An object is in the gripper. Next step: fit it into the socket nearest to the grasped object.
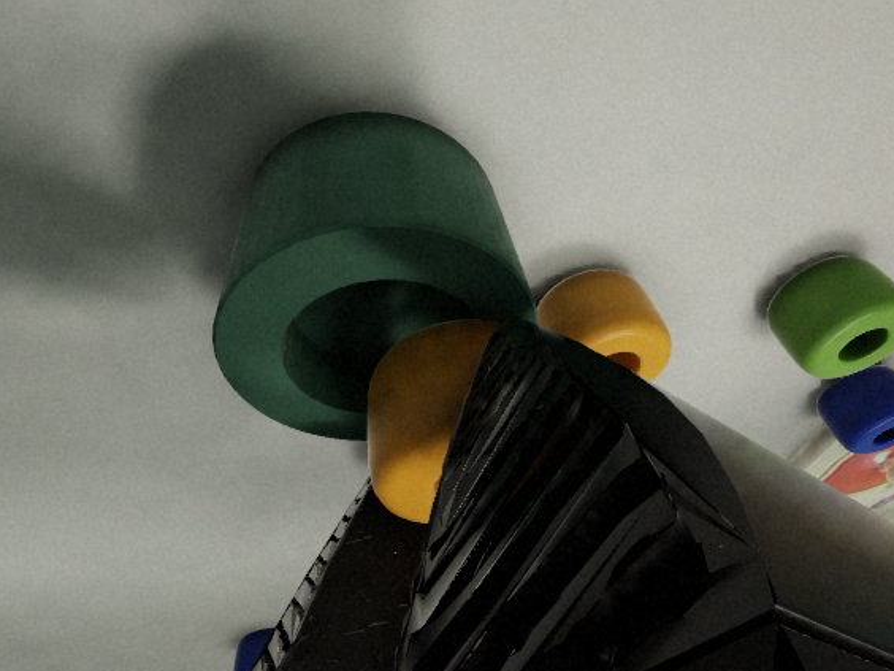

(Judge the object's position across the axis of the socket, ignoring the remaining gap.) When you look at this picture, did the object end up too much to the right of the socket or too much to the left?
right
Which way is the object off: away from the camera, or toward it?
away
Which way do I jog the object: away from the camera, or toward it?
toward
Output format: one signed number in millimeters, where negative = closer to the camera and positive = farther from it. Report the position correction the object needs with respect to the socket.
-6.2
